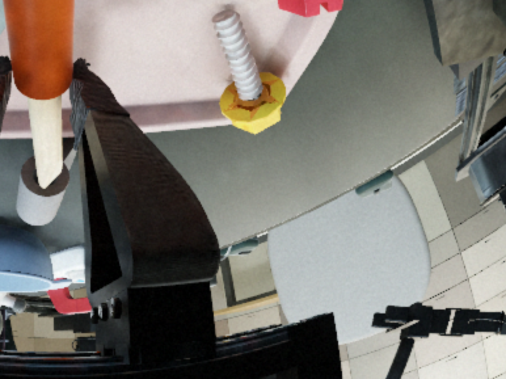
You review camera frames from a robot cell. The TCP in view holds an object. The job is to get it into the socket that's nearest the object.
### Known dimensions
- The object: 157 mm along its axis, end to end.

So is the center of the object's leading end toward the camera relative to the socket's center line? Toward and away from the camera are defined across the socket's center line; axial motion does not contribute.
Yes
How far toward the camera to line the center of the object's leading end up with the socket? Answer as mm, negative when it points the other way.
-3.2
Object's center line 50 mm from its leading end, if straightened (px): [66, 124]
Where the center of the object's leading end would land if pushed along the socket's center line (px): [49, 181]
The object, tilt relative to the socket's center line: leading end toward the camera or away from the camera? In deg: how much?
Away, 3°
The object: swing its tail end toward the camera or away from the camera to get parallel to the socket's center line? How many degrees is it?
Away, 3°
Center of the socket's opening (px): [45, 174]
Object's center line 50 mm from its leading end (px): [46, 124]
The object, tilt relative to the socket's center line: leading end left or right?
Right
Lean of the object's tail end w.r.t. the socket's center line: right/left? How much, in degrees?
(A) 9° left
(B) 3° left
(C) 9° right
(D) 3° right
A
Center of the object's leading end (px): [50, 178]
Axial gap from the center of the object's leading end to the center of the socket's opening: 3.3 mm
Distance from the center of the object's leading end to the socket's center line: 4.4 mm
